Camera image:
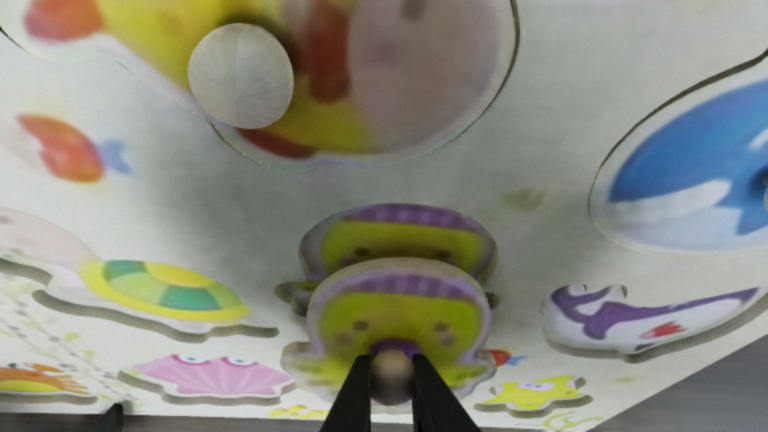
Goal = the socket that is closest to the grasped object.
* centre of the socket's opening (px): x=393, y=284
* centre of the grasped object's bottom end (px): x=393, y=342
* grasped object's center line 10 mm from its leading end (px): x=395, y=375
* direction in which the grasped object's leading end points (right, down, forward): [-0.03, -0.57, 0.82]
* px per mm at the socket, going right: 3.8
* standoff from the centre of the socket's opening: 9.4 mm
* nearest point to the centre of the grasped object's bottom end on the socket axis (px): x=394, y=317
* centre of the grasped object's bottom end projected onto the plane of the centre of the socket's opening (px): x=392, y=311
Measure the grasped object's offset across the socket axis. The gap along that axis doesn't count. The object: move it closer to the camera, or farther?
Closer
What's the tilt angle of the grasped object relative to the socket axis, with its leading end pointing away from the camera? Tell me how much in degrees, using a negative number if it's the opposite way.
13
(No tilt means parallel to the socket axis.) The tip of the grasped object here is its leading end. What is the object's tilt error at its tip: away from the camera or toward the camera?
The tip is off by 13° away from the camera.
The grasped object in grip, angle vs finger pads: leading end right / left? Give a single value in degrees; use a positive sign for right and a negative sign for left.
0
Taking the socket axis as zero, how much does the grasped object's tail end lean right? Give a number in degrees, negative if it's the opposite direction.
1
